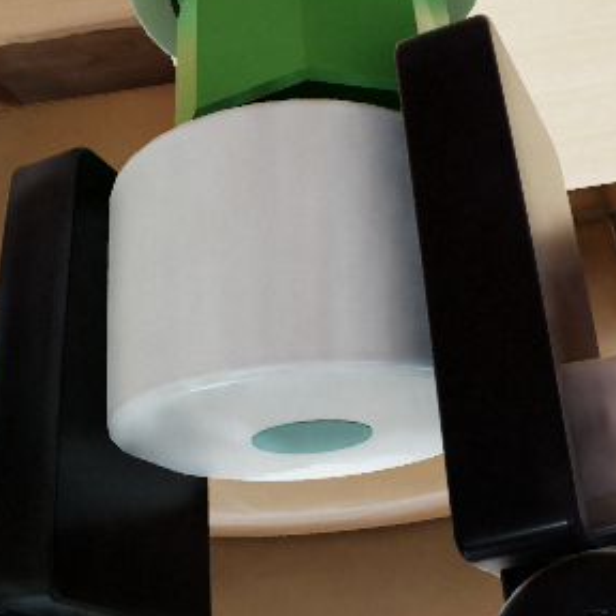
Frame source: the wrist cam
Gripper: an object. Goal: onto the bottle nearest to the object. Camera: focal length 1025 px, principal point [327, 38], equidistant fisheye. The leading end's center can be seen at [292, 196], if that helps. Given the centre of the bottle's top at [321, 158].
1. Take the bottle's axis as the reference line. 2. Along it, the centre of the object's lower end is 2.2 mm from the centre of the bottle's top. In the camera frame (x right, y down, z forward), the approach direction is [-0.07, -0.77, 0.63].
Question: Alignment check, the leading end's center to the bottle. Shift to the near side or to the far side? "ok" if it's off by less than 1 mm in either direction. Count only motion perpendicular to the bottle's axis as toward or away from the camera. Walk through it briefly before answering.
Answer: Leading end at [292, 196], bottle at [321, 158]
Gap along the axis ≈ 2.2 mm
Pushed straight on, it lands at [290, 173]
Its miss has a component of 13.5 px to the far side
Scale that way ≈ 6.38 px/mm
Offset = 13.5 / 6.38 = 2.1 mm
So: Near side
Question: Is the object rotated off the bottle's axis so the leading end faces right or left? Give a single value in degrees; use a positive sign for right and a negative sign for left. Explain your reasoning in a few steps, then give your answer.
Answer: Leading end at [292, 196]
20 mm back along its center line: [311, 429]
If it were straight, that would be at [307, 427]
The difference has a component of 4.0 px right
At about 13.59 px/mm, that's 4.0 / 13.59 = 0.3 mm
Its tail end leans asin(0.3 / 20) = 1° that way, so its leading end points left
So: -1
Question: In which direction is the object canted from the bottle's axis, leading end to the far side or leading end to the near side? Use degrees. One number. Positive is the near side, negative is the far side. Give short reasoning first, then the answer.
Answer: Leading end at [292, 196]
20 mm back along its center line: [311, 429]
If it were straight, that would be at [307, 427]
The difference has a component of 2.3 px to the far side
At about 3.99 px/mm, that's 2.3 / 3.99 = 0.6 mm
Its tail end leans asin(0.6 / 20) = 2° that way, so its leading end points to the near side
So: 2
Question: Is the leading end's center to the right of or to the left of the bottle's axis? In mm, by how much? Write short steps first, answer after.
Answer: Leading end at [292, 196], bottle at [321, 158]
Gap along the axis ≈ 2.2 mm
Pushed straight on, it lands at [290, 173]
Its miss has a component of 32.2 px left
Scale that way ≈ 12.03 px/mm
Offset = 32.2 / 12.03 = 2.7 mm
So: Left, 2.7 mm
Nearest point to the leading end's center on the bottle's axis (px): [323, 181]
